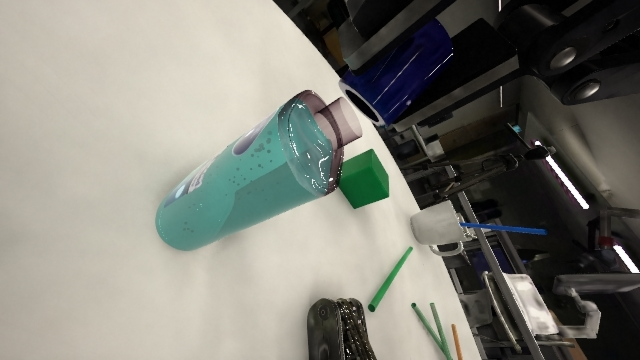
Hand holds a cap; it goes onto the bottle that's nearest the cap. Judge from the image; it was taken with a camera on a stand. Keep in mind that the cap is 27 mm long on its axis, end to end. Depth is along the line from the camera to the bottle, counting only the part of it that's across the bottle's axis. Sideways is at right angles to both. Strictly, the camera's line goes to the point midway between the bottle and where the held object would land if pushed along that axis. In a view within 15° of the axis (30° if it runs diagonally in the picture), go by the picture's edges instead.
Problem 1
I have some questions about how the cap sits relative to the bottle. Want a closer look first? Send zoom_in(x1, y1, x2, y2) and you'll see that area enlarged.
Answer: zoom_in(190, 0, 450, 260)
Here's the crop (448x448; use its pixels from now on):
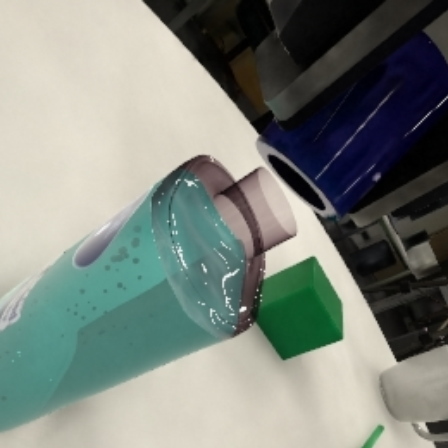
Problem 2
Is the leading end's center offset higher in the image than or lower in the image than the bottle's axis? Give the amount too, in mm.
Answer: higher, 1 mm
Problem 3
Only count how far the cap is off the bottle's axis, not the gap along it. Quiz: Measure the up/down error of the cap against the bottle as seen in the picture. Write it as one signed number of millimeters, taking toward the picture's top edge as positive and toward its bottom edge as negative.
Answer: +1 mm
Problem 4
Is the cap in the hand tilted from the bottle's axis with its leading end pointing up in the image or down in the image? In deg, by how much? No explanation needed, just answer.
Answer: down, 18°
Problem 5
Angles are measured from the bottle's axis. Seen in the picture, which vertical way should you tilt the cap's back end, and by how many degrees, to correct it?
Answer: Down, 18°
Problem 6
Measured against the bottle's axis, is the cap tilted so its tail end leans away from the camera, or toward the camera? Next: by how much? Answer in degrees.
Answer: away, 22°
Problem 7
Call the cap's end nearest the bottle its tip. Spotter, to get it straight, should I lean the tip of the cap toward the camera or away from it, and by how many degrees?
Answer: Away from the camera, 22°
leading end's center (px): [296, 183]
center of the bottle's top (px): [235, 226]
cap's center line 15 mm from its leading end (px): [352, 120]
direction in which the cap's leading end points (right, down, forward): [-0.67, 0.72, 0.17]
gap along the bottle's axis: 15 mm
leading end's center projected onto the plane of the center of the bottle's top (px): [233, 219]
